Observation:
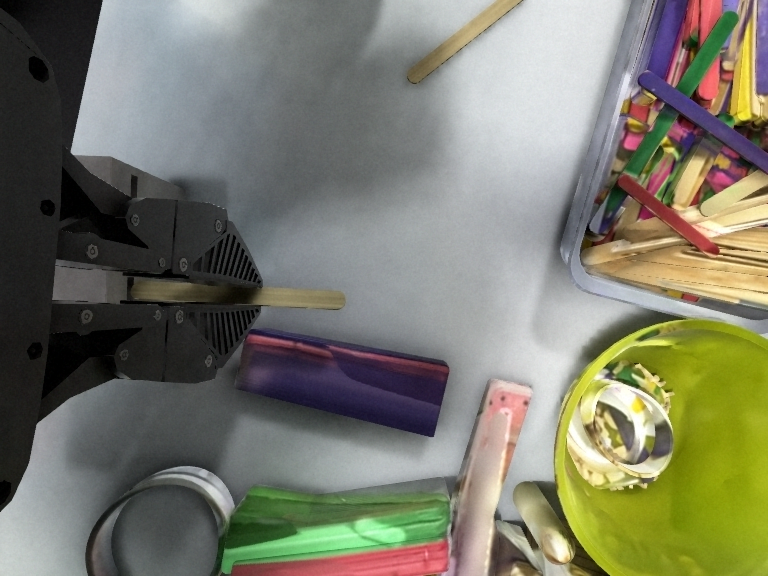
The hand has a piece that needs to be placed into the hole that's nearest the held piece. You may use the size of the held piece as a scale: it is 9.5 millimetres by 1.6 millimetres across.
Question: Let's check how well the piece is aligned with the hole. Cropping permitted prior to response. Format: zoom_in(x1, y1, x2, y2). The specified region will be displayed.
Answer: zoom_in(110, 230, 210, 330)
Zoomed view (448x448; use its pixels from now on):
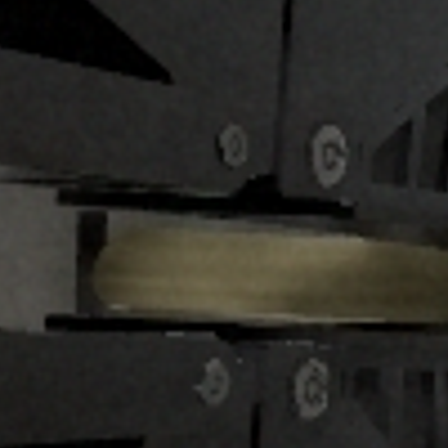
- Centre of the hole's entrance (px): [90, 268]
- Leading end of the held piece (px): [98, 267]
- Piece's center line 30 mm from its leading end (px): [352, 280]
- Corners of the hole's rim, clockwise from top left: [78, 211], [107, 211], [103, 324], [74, 326]
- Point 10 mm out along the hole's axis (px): [177, 272]
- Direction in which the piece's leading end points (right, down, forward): [-1.00, -0.05, 0.07]
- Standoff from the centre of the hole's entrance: 1.0 mm
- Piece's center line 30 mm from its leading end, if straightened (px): [358, 279]
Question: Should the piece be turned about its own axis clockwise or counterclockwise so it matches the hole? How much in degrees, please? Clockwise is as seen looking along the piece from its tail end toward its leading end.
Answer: Counterclockwise, 22 deg
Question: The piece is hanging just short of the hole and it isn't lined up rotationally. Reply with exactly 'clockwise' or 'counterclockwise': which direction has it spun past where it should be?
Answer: clockwise
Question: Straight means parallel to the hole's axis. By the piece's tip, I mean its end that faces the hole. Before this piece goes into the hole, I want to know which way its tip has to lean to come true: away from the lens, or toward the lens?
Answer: Toward the lens
